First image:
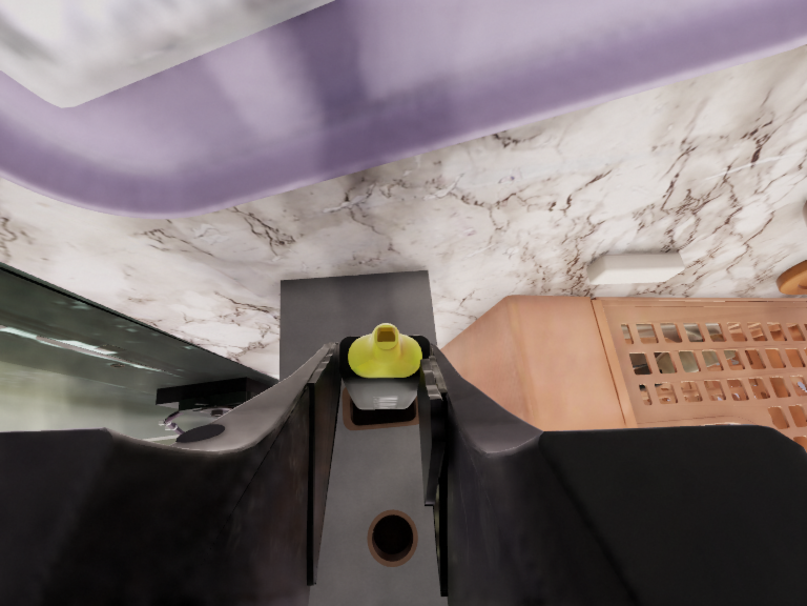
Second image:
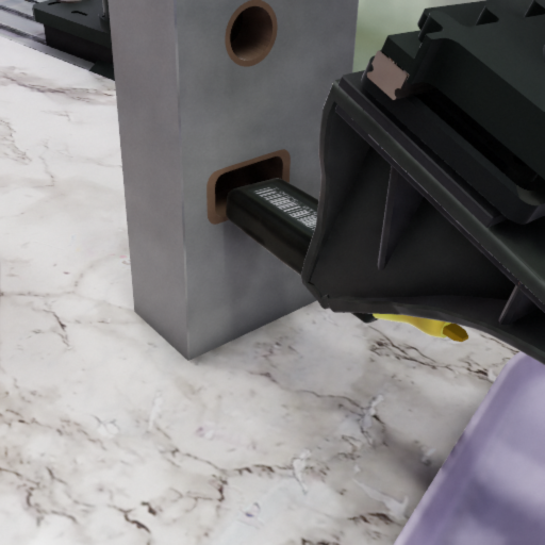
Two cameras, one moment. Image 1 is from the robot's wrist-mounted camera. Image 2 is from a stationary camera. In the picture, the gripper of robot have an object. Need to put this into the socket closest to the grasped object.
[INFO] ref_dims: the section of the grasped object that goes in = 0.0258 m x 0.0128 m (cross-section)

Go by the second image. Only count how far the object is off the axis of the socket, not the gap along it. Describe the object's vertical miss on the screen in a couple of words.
Too far down
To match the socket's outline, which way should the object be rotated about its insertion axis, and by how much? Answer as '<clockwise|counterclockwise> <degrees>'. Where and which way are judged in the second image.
counterclockwise 4
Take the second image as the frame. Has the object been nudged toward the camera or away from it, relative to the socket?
Away from it
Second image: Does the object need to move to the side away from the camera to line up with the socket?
No
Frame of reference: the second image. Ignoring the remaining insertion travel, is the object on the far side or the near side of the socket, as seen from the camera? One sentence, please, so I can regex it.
It is on the far side.
